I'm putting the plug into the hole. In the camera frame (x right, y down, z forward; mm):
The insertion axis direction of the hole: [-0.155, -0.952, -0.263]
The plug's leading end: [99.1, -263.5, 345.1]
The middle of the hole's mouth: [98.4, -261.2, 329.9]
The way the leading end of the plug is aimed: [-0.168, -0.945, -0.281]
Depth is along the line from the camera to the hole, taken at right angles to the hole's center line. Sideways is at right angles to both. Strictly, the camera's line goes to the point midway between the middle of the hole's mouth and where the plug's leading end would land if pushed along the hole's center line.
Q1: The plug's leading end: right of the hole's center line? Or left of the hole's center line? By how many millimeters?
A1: 4.1 mm left
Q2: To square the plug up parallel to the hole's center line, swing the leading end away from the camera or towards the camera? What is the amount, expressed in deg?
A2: 1° away
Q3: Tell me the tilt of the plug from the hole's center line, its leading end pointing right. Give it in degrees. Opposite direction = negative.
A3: 0
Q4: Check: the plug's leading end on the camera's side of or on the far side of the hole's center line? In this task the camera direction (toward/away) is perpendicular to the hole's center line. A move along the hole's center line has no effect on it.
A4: far side
